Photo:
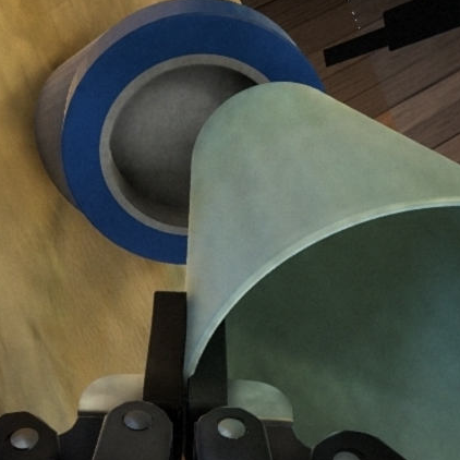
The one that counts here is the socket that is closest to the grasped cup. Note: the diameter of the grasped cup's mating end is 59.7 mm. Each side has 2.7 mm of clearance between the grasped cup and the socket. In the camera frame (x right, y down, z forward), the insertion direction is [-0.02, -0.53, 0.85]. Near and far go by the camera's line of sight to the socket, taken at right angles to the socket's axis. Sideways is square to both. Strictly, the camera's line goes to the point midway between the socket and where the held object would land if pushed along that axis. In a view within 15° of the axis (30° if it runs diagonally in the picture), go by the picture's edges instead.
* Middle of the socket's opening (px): [196, 150]
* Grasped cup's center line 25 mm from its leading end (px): [288, 190]
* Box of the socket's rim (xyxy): [108, 64, 284, 227]
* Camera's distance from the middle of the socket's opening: 28.3 cm
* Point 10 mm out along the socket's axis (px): [199, 161]
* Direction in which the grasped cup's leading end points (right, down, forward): [-0.02, -0.49, 0.87]
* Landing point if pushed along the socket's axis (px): [260, 137]
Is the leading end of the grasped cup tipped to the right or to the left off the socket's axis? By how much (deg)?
1 degree left
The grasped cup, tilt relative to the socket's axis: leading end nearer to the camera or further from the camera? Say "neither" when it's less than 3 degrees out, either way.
neither
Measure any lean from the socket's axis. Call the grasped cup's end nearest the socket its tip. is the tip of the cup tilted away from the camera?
yes
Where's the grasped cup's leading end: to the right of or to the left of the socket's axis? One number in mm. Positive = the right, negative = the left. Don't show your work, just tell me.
+23.5
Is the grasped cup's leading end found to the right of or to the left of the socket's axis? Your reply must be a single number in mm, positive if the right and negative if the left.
+23.5
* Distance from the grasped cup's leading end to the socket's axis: 23.9 mm
